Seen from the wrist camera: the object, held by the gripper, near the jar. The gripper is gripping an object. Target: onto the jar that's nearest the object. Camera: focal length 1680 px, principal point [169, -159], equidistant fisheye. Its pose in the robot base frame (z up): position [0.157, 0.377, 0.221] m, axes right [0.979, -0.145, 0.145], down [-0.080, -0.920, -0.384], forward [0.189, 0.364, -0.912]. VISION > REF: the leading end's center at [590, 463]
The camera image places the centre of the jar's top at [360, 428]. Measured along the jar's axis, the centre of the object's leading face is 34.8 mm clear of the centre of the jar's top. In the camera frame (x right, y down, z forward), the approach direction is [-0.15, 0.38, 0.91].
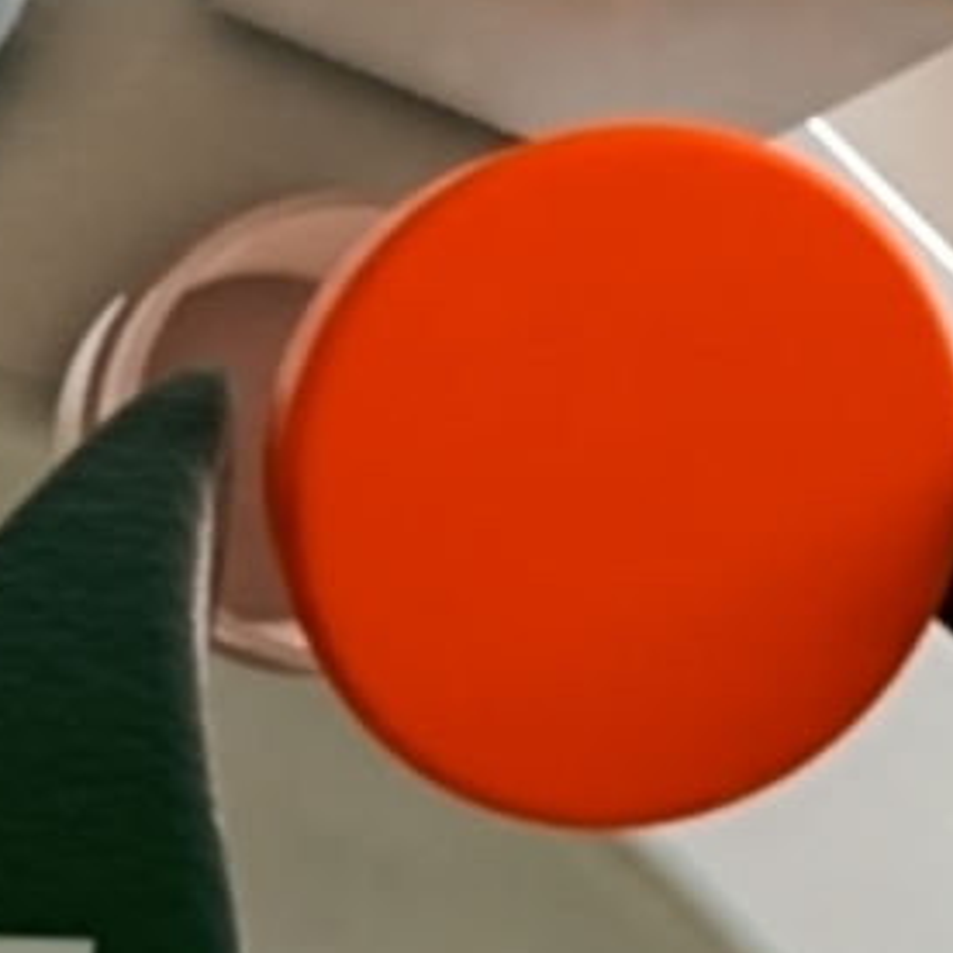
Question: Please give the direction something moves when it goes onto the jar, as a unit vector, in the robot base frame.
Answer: [0.00, 0.00, -1.00]

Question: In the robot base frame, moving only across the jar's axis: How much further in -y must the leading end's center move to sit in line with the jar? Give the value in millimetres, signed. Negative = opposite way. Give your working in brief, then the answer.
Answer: Move down in the image ≈ -6.5 mm, along [-0.04, -1.00, 0.00]
Move away from the camera ≈ -10.0 mm, along [1.00, -0.04, 0.00]
y: -6.5 × -1.0 + -10.0 × -0.04 = 6.9 mm
Final answer: -6.9

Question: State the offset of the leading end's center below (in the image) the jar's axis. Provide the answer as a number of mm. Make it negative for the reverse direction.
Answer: 6.5

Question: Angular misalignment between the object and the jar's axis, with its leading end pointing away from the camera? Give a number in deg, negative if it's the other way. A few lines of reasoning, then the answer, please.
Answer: Leading end at [590, 463]
10 mm back along its center line: [622, 476]
If it were straight, that would be at [638, 457]
The difference has a component of 17.6 px toward the camera
At about 11.72 px/mm, that's 17.6 / 11.72 = 1.5 mm
Its rear end leans asin(1.5 / 10) = 9° that way, so its leading end points away from the camera
Final answer: 9

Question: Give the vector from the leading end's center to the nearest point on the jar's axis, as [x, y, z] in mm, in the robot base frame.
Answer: [-9.8, 6.8, 0.0]

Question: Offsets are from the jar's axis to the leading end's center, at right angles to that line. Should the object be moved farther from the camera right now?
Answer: No

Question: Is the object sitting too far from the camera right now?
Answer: Yes

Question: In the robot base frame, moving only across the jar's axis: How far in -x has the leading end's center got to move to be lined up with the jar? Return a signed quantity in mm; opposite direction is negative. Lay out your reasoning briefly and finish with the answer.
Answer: Move down in the image ≈ -6.5 mm, along [-0.04, -1.00, 0.00]
Move away from the camera ≈ -10.0 mm, along [1.00, -0.04, 0.00]
x: -6.5 × -0.04 + -10.0 × 1.0 = -9.7 mm
Final answer: 9.7

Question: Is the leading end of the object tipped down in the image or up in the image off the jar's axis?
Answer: Up

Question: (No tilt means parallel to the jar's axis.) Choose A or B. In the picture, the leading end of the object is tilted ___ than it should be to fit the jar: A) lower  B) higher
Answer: B
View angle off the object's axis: 16°
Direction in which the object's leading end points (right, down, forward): [-0.01, 0.26, 0.97]
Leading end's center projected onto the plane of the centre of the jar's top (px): [462, 476]
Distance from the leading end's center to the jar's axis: 11.9 mm
